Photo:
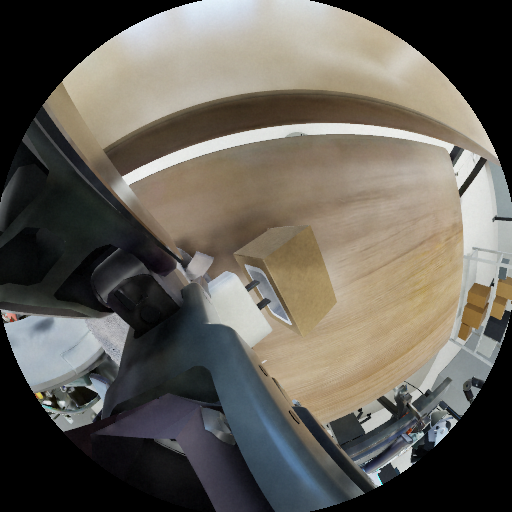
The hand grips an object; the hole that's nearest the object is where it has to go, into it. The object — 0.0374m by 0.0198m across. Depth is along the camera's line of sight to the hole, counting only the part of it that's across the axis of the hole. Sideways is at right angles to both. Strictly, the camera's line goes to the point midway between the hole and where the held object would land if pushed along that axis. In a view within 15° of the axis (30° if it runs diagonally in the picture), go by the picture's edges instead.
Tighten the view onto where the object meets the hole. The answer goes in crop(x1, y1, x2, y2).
crop(160, 190, 320, 350)
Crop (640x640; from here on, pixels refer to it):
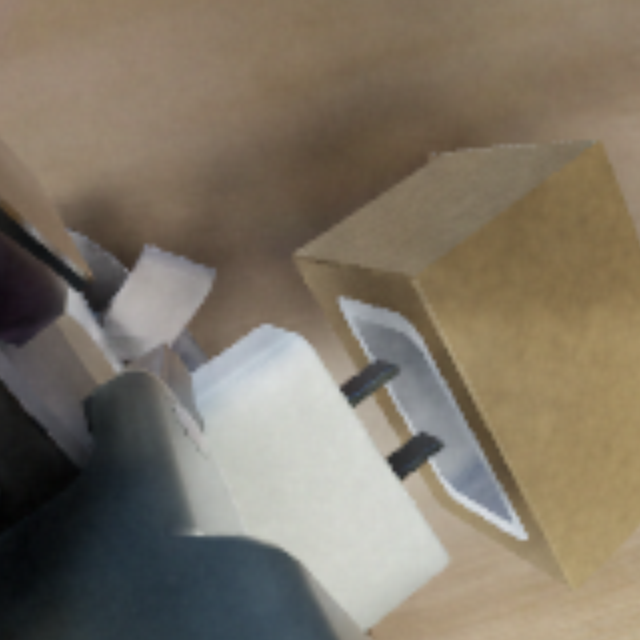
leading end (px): [411, 402]
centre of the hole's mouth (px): [433, 423]
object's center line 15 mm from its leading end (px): [323, 470]
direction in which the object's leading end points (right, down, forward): [0.77, -0.54, 0.34]
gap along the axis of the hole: 5.0 mm
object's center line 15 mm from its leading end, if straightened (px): [324, 470]
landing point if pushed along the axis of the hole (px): [439, 380]

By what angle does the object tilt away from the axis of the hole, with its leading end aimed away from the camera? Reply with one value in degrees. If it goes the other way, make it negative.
-1

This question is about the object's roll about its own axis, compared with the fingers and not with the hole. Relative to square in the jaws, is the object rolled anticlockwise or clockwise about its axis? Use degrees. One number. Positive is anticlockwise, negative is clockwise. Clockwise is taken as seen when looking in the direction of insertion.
-1

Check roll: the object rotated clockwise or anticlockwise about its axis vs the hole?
anticlockwise

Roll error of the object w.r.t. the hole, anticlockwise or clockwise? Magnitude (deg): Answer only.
anticlockwise, 5°

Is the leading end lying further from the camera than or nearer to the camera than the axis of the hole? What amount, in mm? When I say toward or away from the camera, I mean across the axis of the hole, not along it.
Unclear from this view: probably between 18.0 mm nearer and 8.0 mm nearer. A closer look or another angle would help.

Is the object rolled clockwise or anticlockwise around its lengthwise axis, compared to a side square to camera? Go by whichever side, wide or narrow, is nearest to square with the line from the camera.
clockwise
